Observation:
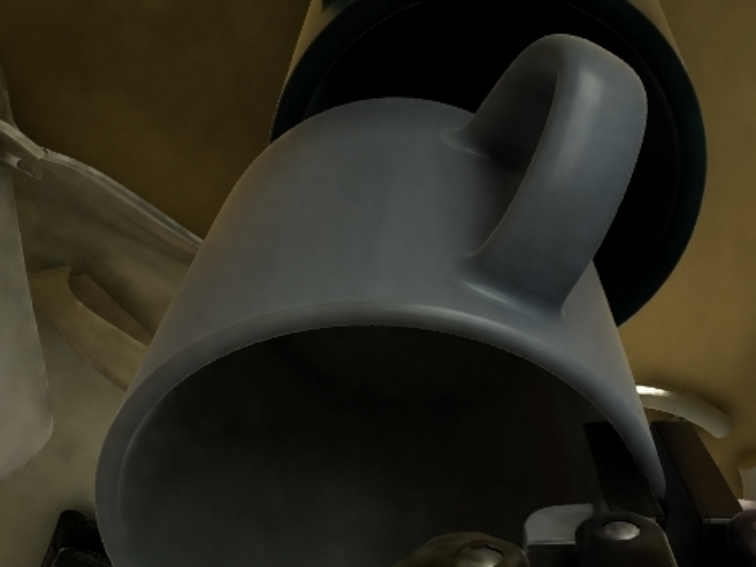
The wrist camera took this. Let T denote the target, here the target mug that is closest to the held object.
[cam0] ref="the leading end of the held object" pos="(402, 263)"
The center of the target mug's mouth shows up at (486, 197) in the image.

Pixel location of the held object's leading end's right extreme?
(573, 268)
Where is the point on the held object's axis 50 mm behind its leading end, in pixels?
(393, 409)
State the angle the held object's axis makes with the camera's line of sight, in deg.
31 deg
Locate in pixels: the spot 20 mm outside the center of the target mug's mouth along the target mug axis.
(488, 244)
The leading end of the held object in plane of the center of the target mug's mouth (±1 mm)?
No
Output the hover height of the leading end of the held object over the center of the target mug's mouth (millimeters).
7.7 mm
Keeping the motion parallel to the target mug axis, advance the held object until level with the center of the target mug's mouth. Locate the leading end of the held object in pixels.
(404, 246)
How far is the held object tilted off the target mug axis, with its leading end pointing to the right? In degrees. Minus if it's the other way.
-1
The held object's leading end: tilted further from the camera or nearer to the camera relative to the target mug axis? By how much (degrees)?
Nearer, 1 deg
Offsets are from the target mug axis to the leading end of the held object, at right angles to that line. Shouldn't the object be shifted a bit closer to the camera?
Yes
